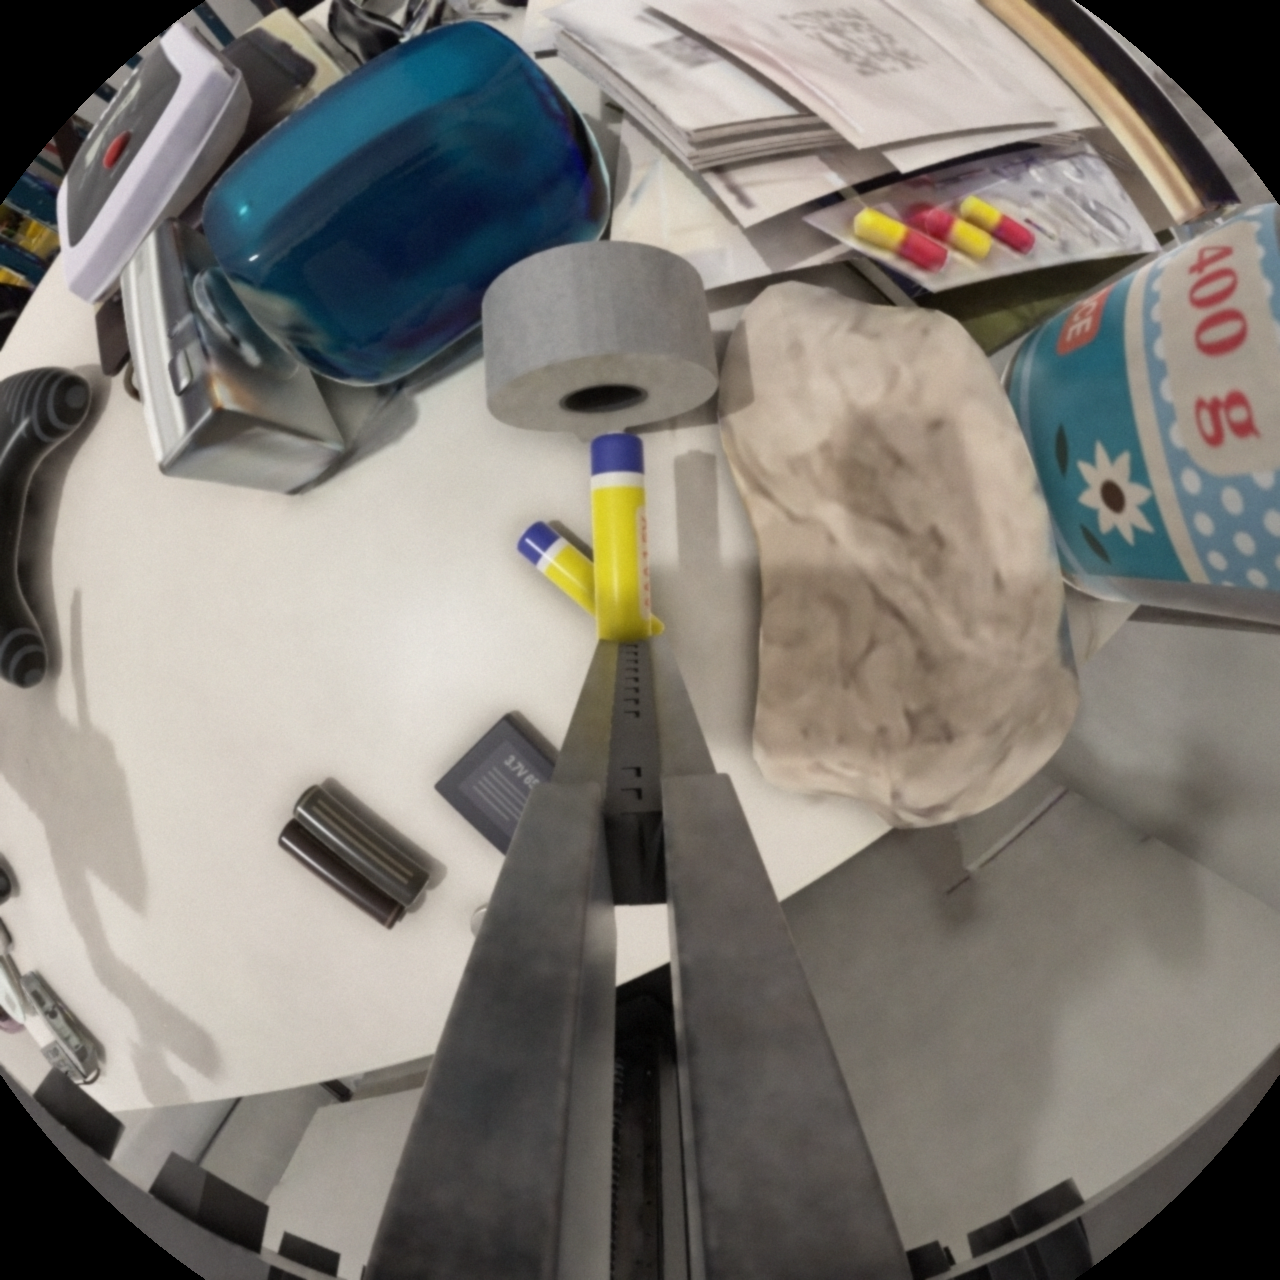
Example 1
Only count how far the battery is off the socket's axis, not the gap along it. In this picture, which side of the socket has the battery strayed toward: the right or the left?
It has strayed toward the right.
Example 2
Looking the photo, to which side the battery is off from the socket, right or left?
Right
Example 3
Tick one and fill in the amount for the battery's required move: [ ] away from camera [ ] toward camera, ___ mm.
Away from camera, 5.3 mm
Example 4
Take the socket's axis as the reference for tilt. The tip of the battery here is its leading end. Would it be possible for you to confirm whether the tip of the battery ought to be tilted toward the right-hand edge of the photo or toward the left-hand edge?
It ought to be tilted toward the left-hand edge.
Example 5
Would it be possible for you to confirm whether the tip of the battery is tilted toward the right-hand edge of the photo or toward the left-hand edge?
It is tilted toward the right-hand edge.
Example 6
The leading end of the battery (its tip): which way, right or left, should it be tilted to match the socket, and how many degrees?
Left, 4°
